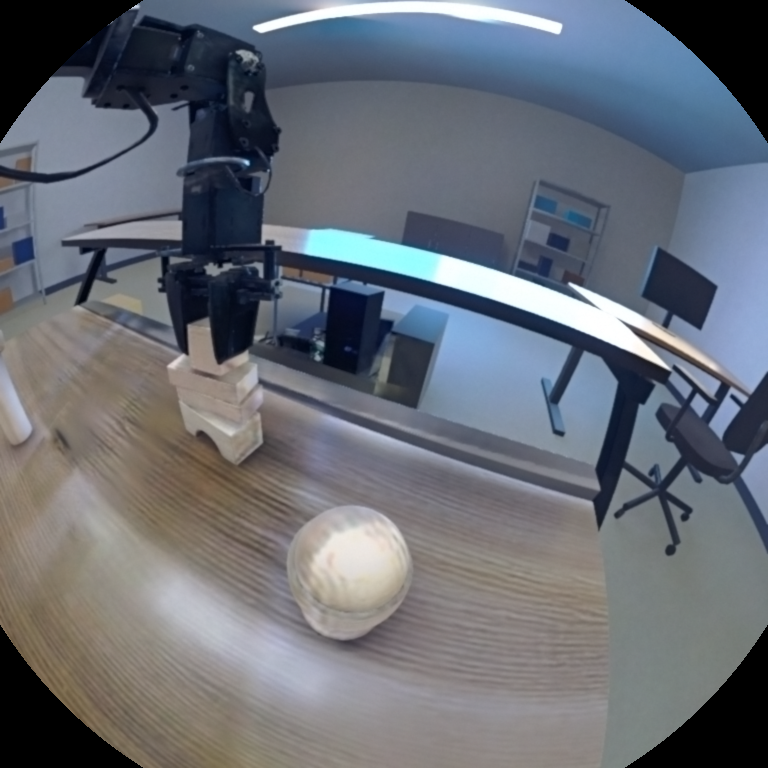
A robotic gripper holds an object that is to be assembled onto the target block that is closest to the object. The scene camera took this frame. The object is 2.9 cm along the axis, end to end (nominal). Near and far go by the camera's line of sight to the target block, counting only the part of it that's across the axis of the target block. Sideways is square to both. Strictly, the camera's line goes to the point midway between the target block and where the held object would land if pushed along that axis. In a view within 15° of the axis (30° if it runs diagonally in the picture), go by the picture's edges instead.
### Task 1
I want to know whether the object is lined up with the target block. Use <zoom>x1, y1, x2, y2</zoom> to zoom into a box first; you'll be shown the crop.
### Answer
<zoom>80, 250, 300, 470</zoom>
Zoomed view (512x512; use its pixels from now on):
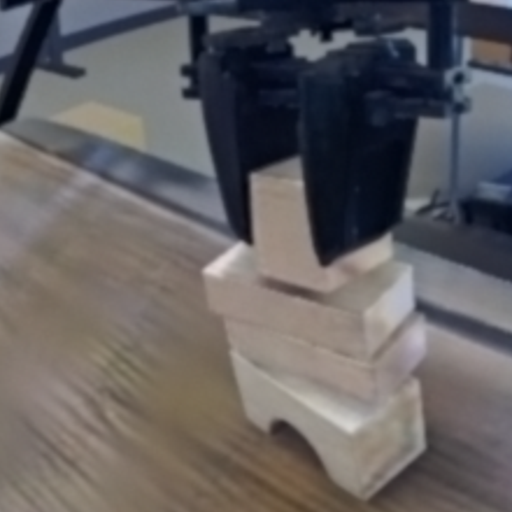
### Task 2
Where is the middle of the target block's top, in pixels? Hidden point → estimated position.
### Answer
[303, 267]
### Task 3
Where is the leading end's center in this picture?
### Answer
[325, 266]
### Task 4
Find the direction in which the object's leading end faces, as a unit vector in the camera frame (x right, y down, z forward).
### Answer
[-0.10, 0.90, 0.43]
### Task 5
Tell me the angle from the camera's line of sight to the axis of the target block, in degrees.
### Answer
60.6°
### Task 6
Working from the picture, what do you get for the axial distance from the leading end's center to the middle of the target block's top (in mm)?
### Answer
4.1 mm
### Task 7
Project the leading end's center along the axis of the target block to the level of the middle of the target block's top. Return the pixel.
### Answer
[326, 278]
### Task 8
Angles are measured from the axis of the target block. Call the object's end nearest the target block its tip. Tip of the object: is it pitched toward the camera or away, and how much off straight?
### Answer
Toward, 8.1°
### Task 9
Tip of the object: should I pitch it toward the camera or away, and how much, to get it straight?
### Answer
Away, 8.1°
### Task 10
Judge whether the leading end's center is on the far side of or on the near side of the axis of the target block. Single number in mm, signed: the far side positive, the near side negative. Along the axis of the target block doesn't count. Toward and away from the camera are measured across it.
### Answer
-8.3
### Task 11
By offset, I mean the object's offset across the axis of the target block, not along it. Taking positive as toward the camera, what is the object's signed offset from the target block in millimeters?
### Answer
+8.3 mm
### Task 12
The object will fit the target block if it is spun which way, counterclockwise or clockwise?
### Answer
counterclockwise
